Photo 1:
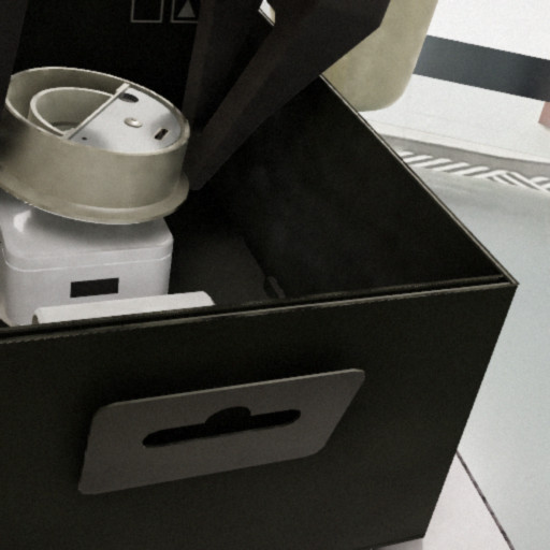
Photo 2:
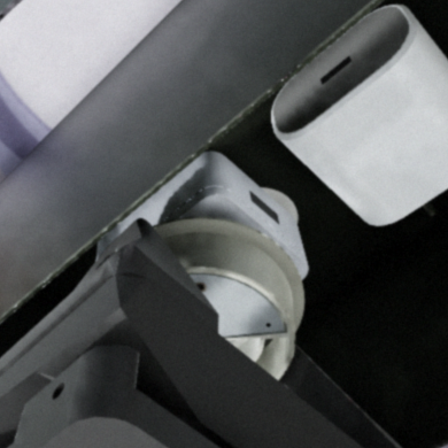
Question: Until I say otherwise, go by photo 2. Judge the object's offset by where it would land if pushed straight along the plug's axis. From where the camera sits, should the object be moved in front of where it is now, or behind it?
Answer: behind
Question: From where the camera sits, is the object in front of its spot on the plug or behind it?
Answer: in front
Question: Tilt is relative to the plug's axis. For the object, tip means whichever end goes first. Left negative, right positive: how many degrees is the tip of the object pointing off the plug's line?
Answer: 5°
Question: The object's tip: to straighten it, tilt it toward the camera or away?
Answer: Toward, by 7°.
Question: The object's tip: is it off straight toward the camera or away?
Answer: Away, by 7°.
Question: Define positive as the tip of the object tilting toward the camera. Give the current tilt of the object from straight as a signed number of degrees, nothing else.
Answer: -7
